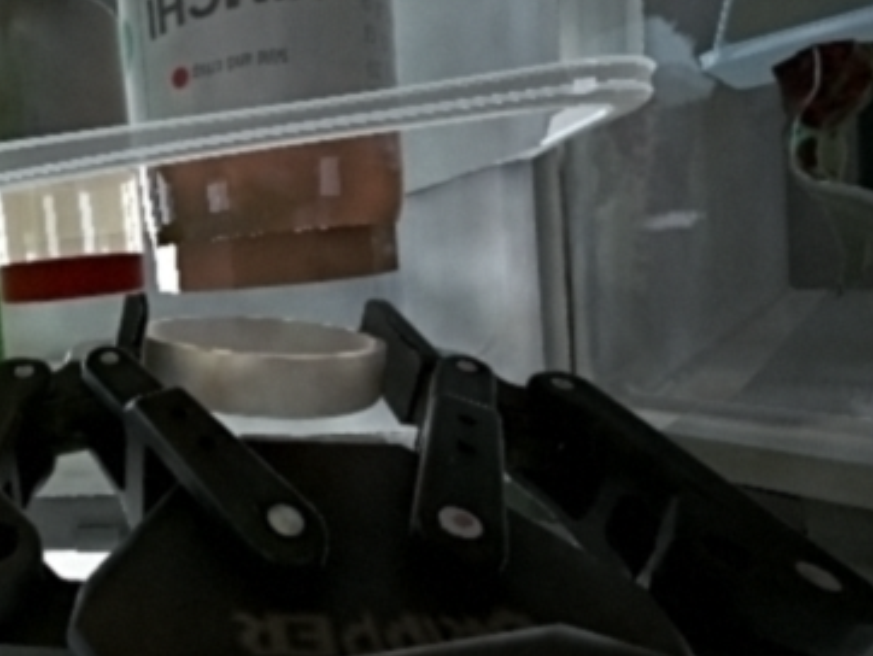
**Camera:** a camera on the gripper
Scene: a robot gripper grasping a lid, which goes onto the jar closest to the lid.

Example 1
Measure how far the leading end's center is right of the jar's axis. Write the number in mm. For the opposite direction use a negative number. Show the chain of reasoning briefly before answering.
Leading end at (257, 331), jar at (273, 279)
Gap along the axis ≈ 15.9 mm
Pushed straight on, it lands at (252, 280)
Its miss has a component of 20.7 px left
Scale that way ≈ 3.37 px/mm
Offset = 20.7 / 3.37 = 6.1 mm
=> -6.1
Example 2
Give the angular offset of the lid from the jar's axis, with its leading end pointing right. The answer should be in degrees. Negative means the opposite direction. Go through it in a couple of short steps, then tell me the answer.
Leading end at (257, 331)
10 mm back along its center line: (255, 363)
If it were straight, that would be at (260, 363)
The difference has a component of 4.4 px left
At about 3.24 px/mm, that's 4.4 / 3.24 = 1.4 mm
Its rear end leans asin(1.4 / 10) = 8° that way, so its leading end points right
=> +8
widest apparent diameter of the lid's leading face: 248 px
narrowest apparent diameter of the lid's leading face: 39 px
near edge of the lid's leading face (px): (256, 355)
